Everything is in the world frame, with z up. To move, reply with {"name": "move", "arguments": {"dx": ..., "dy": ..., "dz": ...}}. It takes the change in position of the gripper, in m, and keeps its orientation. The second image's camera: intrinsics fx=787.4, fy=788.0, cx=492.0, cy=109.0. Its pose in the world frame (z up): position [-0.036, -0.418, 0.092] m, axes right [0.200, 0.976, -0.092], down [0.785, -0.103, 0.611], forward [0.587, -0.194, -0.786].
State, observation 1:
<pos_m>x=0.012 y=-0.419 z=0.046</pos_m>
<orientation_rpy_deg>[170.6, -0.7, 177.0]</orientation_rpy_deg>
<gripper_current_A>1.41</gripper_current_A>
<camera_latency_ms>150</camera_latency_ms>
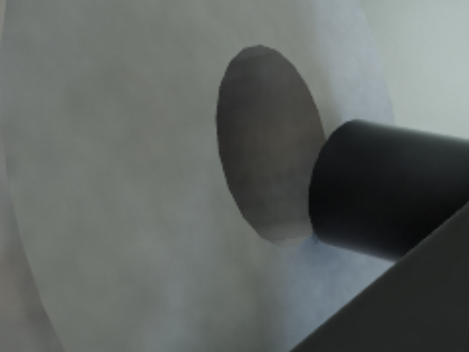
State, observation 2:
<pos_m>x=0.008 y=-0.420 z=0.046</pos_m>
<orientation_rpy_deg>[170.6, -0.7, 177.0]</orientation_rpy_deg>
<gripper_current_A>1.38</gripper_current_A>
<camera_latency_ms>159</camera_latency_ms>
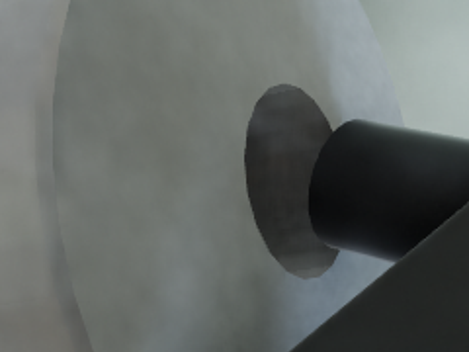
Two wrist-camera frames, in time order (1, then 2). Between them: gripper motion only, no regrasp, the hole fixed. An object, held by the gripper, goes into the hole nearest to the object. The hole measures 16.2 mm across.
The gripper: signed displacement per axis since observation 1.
x=-0.004 y=-0.001 z=0.000
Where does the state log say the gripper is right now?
x=0.008 y=-0.420 z=0.046
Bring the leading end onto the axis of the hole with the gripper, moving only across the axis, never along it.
{"name": "move", "arguments": {"dx": -0.003, "dy": 0.000, "dz": 0.002}}
